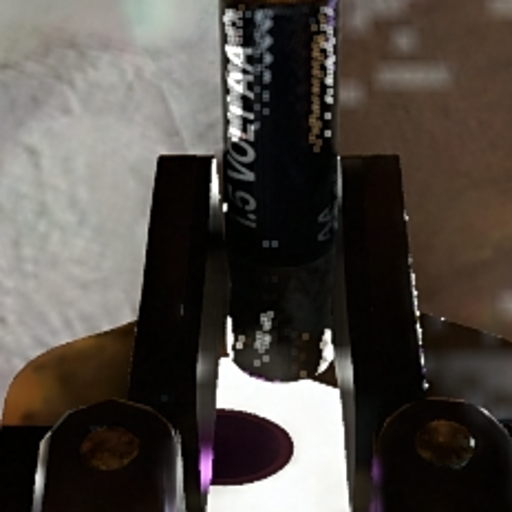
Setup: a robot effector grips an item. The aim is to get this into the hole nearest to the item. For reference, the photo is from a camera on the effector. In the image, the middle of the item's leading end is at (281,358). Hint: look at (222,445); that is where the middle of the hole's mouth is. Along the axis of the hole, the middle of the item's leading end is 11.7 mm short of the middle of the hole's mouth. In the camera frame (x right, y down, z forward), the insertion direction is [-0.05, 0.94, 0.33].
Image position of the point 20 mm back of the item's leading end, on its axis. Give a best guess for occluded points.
(286,220)

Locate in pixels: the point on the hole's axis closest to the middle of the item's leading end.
(225,361)

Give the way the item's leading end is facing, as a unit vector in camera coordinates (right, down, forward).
[-0.02, 0.87, 0.50]

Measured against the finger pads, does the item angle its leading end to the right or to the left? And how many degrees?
left, 2°

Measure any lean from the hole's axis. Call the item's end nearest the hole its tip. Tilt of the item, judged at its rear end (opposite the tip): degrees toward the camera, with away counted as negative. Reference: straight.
11°

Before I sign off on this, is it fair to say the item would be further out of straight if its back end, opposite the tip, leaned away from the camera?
No

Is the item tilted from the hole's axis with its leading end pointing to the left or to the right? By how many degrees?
right, 1°

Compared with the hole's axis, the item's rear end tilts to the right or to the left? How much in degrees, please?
left, 1°

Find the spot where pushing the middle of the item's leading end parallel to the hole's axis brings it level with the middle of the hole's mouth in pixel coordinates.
(276,441)

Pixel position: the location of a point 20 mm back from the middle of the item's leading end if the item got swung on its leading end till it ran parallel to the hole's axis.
(289,207)

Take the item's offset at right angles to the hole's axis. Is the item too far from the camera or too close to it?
Too far from the camera, by 1.6 mm.

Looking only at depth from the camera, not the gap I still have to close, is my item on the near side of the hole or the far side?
It's on the far side.

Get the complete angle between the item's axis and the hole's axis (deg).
11°
